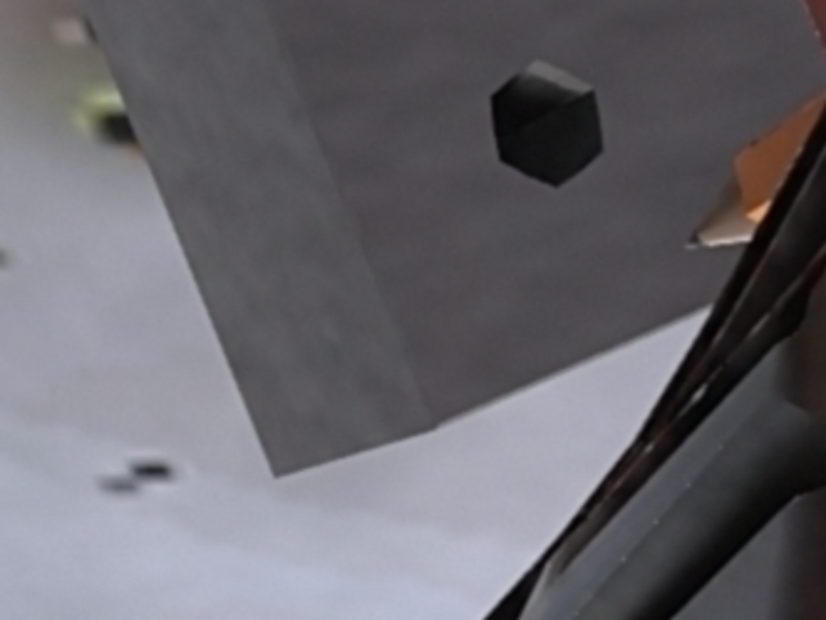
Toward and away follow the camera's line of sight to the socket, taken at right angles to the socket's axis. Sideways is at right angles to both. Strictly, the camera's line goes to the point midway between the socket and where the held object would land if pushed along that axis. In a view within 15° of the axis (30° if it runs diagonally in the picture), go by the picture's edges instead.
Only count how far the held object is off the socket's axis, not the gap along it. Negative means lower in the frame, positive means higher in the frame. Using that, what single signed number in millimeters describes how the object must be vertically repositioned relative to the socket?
+12.6 mm
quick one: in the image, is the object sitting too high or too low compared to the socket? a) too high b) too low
b
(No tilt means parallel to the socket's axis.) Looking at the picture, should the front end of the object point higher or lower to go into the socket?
higher
